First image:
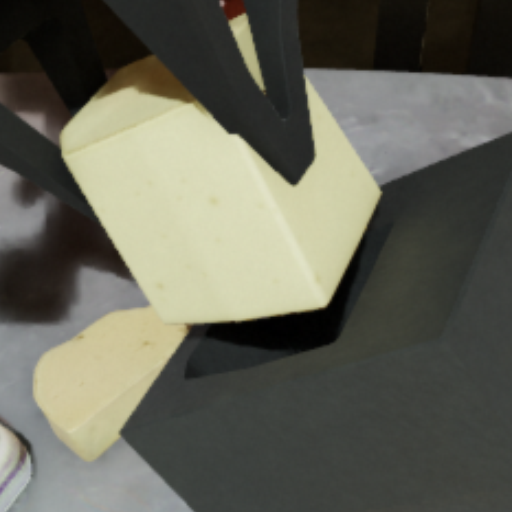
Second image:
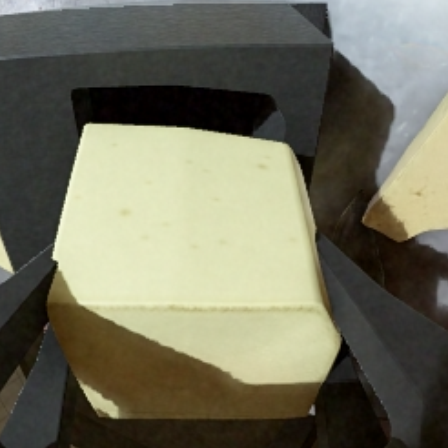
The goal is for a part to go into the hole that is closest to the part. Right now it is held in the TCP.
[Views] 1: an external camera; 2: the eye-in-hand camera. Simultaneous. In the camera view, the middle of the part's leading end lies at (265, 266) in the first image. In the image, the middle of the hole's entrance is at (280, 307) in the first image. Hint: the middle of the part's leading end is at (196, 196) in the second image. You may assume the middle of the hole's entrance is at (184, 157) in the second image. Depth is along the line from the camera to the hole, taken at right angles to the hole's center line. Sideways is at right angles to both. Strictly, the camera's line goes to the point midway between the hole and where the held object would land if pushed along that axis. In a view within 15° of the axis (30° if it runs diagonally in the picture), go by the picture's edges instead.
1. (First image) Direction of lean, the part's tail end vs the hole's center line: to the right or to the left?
Right
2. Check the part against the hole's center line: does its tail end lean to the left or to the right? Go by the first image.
Right
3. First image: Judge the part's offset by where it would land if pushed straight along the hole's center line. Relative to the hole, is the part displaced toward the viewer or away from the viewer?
Away from the viewer
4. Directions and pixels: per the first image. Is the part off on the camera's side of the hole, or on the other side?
the other side
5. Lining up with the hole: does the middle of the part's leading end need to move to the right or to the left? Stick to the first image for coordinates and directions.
Left
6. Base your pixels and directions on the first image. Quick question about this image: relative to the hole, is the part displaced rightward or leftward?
It's displaced rightward.
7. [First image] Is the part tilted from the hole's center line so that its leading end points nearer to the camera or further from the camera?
Further
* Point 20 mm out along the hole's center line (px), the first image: (235, 251)
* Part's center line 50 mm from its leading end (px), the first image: (171, 111)
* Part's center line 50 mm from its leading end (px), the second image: (190, 336)
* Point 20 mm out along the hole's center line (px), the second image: (192, 199)
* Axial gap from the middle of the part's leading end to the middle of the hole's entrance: 9.5 mm
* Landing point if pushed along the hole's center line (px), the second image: (192, 177)
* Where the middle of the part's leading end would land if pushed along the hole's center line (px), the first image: (285, 292)
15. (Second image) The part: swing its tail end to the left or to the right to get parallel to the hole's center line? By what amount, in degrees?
Right, 9 degrees
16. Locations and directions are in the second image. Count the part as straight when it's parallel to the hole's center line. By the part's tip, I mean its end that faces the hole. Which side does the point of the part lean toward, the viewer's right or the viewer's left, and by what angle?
The viewer's right, 9°
